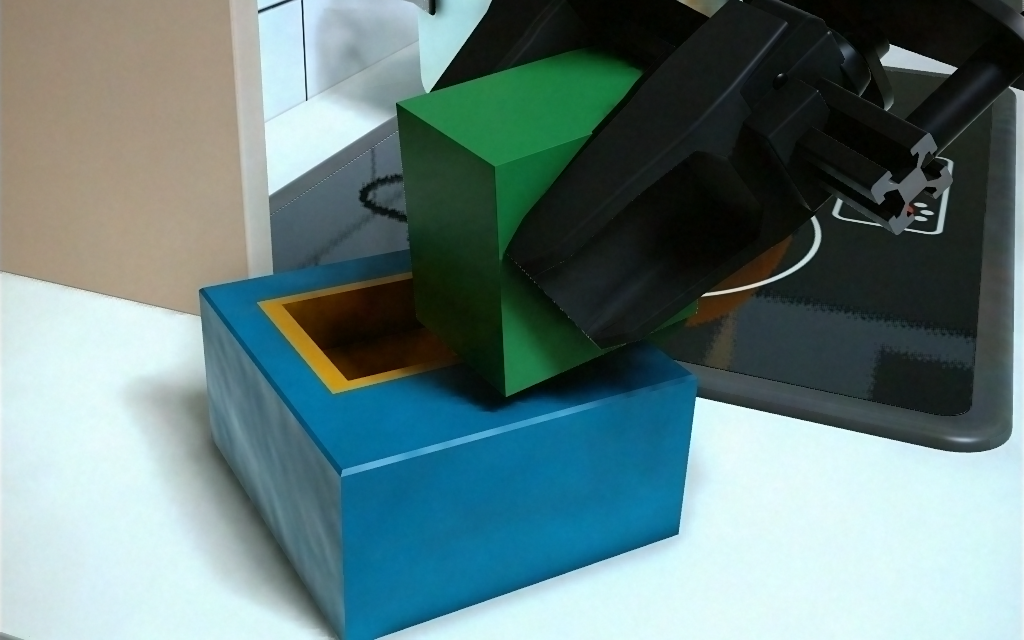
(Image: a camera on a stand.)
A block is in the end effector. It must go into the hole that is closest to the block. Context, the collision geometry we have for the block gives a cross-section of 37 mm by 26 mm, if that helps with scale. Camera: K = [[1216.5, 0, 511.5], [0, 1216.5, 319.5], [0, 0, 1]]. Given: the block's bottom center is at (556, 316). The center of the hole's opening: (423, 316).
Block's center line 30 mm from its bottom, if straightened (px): (567, 137)
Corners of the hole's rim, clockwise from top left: (281, 304), (485, 263), (567, 328), (347, 381)
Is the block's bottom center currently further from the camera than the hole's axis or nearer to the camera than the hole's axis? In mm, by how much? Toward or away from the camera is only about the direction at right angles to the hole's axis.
Nearer, 11.8 mm
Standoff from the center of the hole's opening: 7.0 mm
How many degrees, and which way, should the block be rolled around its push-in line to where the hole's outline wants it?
4° clockwise.
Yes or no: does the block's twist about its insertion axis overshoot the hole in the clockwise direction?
No
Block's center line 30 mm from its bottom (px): (552, 146)
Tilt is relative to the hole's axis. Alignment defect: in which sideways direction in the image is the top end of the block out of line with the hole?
Left
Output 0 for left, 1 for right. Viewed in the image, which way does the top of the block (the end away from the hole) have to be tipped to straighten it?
1
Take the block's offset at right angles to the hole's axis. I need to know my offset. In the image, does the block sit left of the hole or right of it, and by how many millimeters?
Right of it, 22.1 mm
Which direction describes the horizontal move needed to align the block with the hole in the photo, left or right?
Left
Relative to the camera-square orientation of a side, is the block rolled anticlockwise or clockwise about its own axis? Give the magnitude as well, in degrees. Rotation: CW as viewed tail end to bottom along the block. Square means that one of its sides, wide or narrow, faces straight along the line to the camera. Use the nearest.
Anticlockwise, 35°
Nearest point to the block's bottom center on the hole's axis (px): (423, 279)
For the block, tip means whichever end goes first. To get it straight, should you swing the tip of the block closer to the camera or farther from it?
closer
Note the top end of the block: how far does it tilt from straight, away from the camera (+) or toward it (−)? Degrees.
-7°
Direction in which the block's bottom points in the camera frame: [0.04, 0.83, 0.56]
